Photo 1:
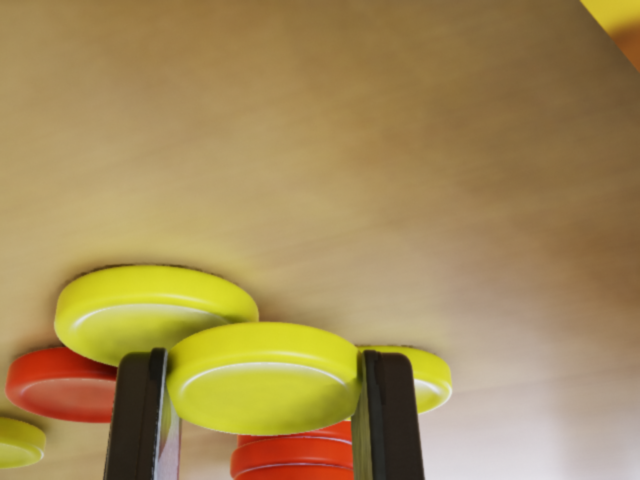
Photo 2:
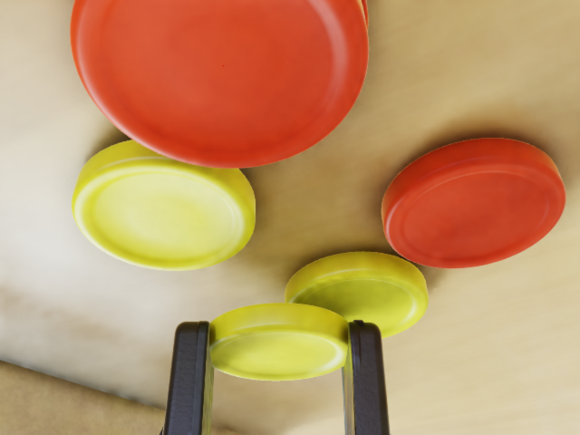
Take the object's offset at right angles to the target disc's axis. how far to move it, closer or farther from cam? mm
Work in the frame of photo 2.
farther, 1.1 mm
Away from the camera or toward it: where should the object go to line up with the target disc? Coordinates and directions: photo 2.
Away from it
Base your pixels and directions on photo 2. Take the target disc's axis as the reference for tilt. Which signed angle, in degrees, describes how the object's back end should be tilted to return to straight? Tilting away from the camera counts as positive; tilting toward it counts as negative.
-5°
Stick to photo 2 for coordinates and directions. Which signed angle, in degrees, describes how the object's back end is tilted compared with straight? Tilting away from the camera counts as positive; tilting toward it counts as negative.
+5°
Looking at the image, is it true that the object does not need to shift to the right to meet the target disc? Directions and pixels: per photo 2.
No
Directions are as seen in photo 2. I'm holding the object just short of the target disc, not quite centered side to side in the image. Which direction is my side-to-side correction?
Rightward.
